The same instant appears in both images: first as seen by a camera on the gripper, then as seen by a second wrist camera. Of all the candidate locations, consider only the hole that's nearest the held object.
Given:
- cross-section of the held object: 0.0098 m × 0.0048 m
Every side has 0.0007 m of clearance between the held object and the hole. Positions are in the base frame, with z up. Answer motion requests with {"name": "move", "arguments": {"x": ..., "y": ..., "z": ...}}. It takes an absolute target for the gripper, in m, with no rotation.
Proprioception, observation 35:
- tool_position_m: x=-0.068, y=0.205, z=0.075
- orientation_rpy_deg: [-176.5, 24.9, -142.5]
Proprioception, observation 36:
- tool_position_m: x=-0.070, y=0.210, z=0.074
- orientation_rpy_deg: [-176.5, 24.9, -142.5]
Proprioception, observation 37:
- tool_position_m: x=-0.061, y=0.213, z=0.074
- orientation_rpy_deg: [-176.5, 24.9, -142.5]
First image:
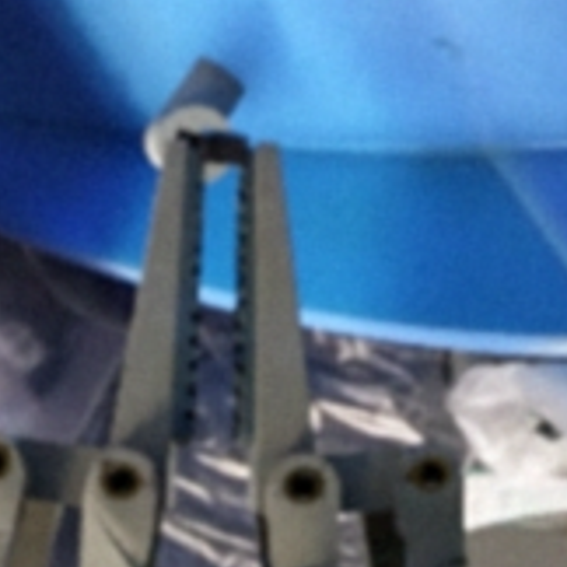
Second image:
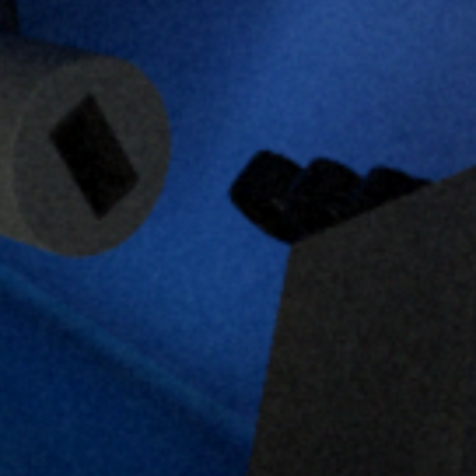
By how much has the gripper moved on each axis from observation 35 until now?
x=0.007, y=0.008, z=-0.001

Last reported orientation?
[-176.5, 24.9, -142.5]

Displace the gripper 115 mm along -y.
{"name": "move", "arguments": {"x": -0.061, "y": 0.098, "z": 0.074}}
